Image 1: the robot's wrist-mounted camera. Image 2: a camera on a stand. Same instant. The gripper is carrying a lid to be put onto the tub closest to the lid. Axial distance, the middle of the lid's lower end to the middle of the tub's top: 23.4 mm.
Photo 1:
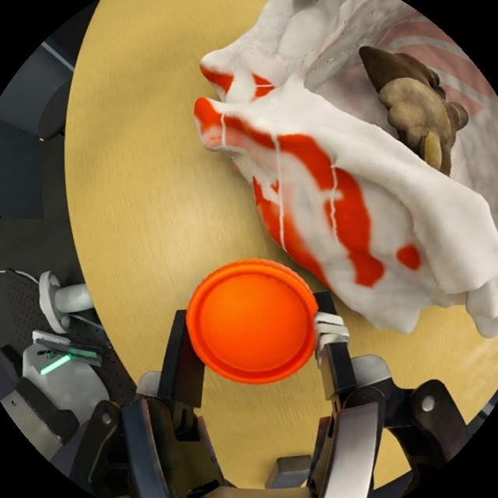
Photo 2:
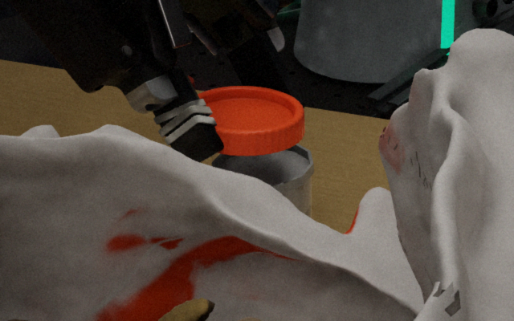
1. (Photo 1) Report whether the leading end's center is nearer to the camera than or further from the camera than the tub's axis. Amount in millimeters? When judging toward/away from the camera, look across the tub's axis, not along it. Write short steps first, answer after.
Photo 1: leading end at (253, 321), tub at (228, 313)
Photo 2: leading end at (243, 130), tub at (262, 162)
Let g be the gap along the axis, d the offset away from photo 1's camera, and s the offset to the right in photo 1
s ≈ 11.9 mm
In photo 1 it looks 0.3 mm out along the axis: 0.39 g + 0.91 d - 0.13 s = 0.3
In photo 2 it looks 14.5 mm out along the axis: 0.88 g + 0.41 d - 0.24 s = 14.5
Solving: g = 23.5 mm, d = -8.0 mm
Final answer: Nearer, 8.0 mm
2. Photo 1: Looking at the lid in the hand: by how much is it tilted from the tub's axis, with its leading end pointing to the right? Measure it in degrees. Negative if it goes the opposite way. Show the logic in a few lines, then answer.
Leading end at (253, 321)
10 mm back along its center line: (250, 332)
If it were straight, that would be at (254, 333)
The difference has a component of 3.3 px to the left
At about 2.81 px/mm, that's 3.3 / 2.81 = 1.2 mm
Its back end leans asin(1.2 / 10) = 7° that way, so its leading end points to the right
Final answer: +7
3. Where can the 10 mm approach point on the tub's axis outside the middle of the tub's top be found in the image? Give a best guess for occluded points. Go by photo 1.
(226, 321)
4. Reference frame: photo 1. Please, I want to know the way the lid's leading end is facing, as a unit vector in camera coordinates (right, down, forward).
[0.13, -0.02, 0.99]
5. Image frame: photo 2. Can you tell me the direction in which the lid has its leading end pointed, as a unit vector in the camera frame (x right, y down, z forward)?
[-0.02, 0.90, 0.43]
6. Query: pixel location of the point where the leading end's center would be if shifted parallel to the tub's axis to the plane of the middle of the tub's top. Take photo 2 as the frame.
(249, 178)
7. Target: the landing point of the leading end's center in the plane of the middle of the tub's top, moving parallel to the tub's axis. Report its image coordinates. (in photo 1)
(253, 303)
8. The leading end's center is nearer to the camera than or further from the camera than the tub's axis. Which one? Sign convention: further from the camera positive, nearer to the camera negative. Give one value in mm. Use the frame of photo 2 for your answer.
-12.9
